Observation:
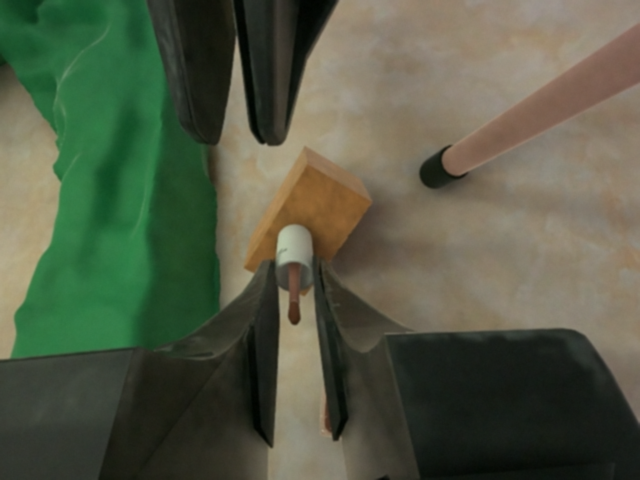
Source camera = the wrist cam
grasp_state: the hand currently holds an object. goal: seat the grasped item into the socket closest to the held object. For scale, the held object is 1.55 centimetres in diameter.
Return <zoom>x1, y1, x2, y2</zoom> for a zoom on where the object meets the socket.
<zoom>220, 180, 360, 320</zoom>
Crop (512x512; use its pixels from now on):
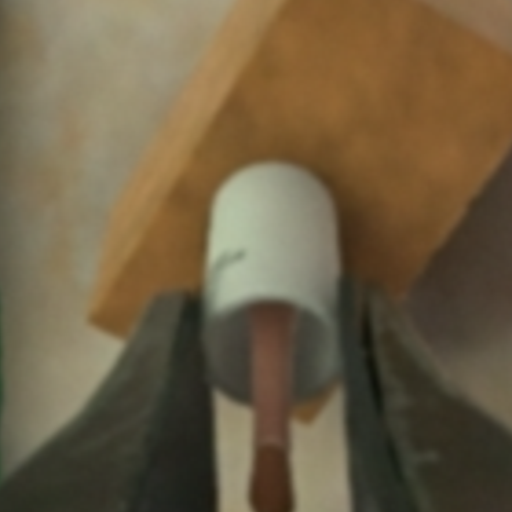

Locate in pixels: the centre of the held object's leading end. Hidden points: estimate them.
(273, 215)

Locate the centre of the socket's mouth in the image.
(270, 238)

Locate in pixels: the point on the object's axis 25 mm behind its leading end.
(272, 321)

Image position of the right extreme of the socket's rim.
(337, 237)

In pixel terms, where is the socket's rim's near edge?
(269, 177)

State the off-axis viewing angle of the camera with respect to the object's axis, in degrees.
28

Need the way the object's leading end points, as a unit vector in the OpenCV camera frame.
[-0.06, -0.47, 0.88]

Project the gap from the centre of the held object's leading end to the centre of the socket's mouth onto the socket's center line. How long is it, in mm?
2.2 mm

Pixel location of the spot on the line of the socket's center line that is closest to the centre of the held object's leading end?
(270, 246)

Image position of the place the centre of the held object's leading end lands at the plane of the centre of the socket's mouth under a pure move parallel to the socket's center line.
(273, 207)

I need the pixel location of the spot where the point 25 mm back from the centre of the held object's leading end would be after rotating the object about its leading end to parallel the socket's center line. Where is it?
(275, 319)

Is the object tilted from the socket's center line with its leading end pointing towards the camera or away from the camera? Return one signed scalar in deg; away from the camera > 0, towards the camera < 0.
-1

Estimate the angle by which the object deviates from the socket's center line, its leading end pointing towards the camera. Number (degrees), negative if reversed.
1

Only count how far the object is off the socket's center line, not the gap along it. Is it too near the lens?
Yes

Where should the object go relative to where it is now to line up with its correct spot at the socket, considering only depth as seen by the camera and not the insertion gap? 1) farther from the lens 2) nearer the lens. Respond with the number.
1

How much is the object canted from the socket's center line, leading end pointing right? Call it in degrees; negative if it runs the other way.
1
